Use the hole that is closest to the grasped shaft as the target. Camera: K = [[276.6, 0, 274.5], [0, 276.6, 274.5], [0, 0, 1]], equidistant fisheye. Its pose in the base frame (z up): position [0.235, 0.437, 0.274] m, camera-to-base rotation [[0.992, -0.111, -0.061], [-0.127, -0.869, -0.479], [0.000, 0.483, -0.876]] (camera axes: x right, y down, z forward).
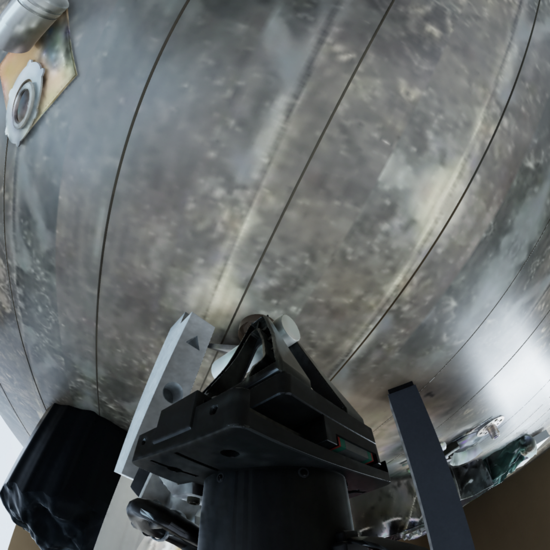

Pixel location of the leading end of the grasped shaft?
[221, 372]
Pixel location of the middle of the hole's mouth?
[173, 392]
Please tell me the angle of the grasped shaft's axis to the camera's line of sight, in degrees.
50
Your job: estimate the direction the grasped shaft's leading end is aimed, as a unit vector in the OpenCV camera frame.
[-0.75, 0.57, 0.33]
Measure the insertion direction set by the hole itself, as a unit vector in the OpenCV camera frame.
[-0.65, 0.54, 0.54]
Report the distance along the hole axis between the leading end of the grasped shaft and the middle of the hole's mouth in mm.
78.9 mm
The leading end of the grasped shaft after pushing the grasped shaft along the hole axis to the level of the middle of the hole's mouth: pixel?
[178, 395]
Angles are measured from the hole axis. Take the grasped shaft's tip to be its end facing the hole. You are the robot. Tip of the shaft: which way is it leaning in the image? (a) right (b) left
b
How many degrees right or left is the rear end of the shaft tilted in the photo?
9° right.
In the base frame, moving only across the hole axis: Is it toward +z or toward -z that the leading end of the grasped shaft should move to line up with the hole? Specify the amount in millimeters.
0.2 mm -z
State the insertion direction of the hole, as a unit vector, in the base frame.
[-0.74, -0.64, -0.21]
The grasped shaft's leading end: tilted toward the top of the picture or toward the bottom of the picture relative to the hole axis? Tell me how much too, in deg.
9 degrees down
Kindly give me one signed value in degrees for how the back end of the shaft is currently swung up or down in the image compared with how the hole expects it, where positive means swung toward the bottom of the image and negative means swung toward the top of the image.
-9°
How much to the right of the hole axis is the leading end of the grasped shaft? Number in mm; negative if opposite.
5.8
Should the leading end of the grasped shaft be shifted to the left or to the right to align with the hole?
Left
